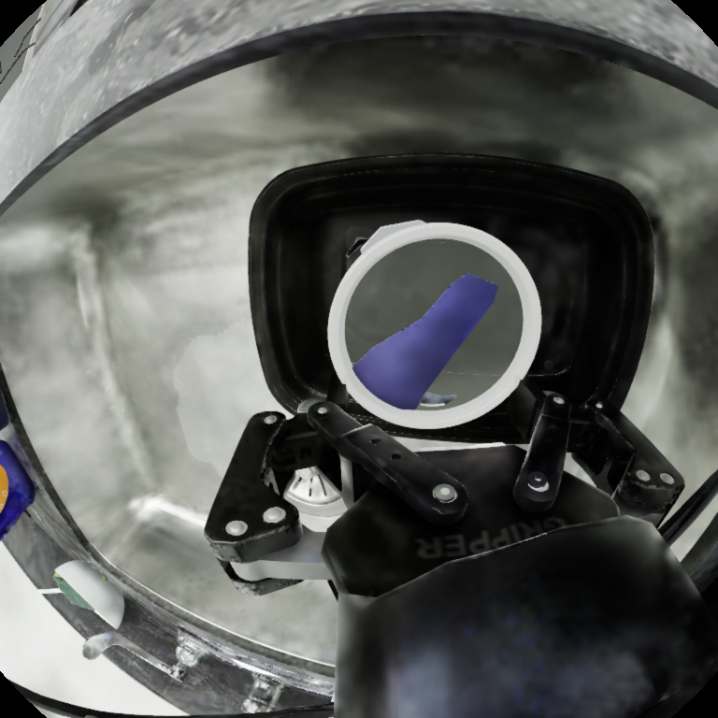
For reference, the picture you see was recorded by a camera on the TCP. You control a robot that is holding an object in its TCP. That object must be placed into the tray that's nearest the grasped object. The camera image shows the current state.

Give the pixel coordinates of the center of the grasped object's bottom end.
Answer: [433, 336]
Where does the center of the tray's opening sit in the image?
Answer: [456, 310]
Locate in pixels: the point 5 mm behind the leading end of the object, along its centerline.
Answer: [436, 340]
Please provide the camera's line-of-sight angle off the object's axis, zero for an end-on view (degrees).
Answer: 25 degrees
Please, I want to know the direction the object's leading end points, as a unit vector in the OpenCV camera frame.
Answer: [0.02, -0.43, 0.90]
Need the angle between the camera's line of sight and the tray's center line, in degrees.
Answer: 13 degrees
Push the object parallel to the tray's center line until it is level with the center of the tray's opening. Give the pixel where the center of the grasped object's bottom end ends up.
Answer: [434, 322]
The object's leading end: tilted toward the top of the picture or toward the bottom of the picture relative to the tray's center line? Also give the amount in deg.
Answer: up, 4 degrees
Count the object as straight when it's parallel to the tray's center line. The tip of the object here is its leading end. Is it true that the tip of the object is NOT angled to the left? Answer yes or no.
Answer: no
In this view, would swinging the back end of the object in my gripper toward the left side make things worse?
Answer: No
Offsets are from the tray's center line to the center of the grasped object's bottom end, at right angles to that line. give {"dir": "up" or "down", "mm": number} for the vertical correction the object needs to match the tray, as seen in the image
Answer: {"dir": "up", "mm": 6.6}
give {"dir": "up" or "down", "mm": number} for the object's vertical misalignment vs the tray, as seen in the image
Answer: {"dir": "down", "mm": 6.6}
